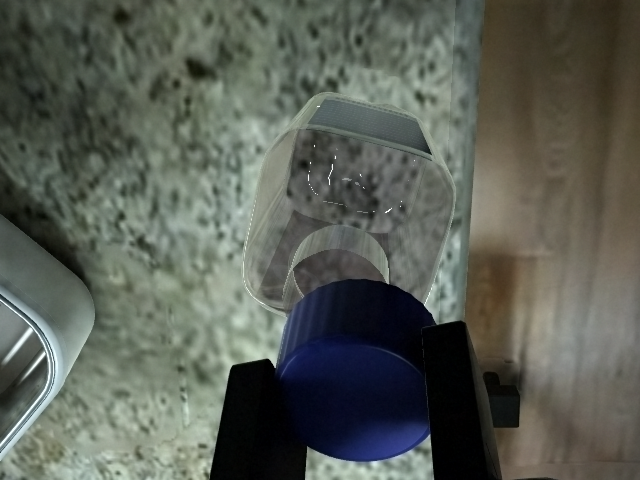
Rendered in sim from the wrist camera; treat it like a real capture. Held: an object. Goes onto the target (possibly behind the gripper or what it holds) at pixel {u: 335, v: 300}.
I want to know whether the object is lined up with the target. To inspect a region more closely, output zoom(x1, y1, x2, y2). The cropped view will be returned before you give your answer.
zoom(250, 140, 570, 460)
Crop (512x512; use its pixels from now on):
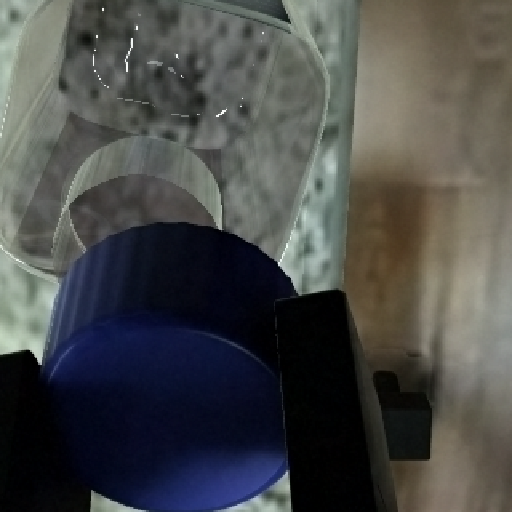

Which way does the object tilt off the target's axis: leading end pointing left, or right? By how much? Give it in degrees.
1° right

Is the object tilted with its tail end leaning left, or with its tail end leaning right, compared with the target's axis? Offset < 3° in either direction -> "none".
none

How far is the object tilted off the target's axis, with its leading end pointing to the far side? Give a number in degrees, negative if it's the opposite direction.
-12

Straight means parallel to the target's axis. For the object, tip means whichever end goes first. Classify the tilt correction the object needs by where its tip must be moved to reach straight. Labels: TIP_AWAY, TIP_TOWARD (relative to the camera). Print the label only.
TIP_AWAY

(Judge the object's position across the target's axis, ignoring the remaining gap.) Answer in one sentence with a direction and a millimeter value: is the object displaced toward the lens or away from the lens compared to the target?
It is displaced 3.1 mm toward the lens.

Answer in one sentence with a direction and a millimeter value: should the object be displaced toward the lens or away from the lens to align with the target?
It should be displaced 3.1 mm away from the lens.

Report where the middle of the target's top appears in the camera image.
(136, 256)

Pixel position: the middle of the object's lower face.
(177, 328)

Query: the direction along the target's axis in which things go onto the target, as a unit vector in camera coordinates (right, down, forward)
[0.08, -0.30, 0.95]

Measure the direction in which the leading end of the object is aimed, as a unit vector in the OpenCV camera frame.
[0.10, -0.49, 0.86]

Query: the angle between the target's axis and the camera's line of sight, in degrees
23

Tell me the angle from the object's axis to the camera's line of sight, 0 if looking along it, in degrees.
39

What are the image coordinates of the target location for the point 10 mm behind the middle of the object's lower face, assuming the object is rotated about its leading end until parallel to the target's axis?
(175, 368)

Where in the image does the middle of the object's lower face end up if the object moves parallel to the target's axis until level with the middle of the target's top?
(181, 241)
